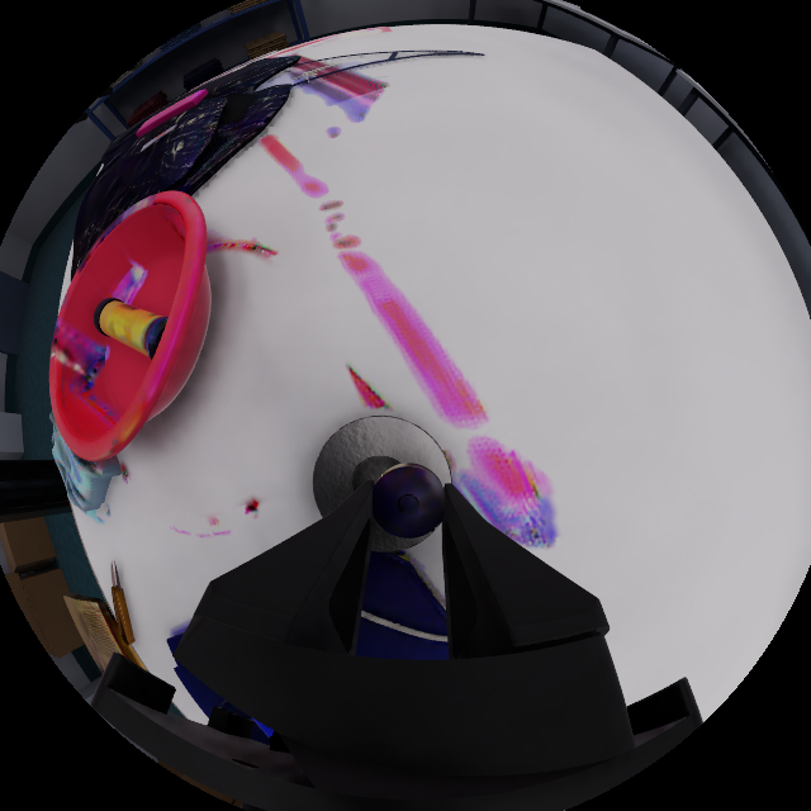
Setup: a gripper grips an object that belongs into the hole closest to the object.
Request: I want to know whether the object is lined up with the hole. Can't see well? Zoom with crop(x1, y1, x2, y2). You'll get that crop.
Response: crop(310, 390, 510, 590)
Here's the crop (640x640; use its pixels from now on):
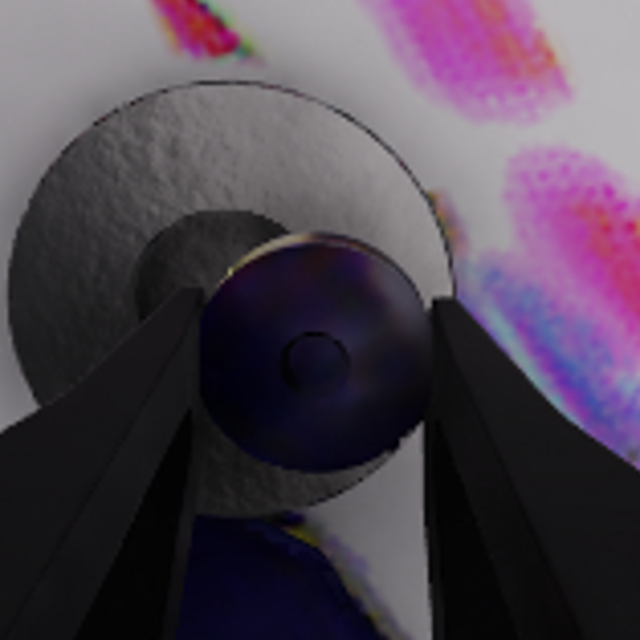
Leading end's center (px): (317, 339)
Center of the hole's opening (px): (225, 308)
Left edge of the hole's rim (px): (125, 305)
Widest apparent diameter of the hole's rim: 203 px
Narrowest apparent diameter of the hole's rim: 194 px
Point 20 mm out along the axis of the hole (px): (207, 337)
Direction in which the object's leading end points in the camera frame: [0.03, 0.04, 1.00]

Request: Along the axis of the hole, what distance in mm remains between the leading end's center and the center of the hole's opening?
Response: Hard to tell from nearly end-on: probably 10 to 24 mm. A side view would help.
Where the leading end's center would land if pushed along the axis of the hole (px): (318, 317)

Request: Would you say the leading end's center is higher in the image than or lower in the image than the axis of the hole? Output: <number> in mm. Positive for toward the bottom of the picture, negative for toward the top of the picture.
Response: 1.1

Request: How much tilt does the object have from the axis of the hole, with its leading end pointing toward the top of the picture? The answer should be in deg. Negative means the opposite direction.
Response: 3

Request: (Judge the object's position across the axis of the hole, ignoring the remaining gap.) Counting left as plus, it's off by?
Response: -12.9 mm

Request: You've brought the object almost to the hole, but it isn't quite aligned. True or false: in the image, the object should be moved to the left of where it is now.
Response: True
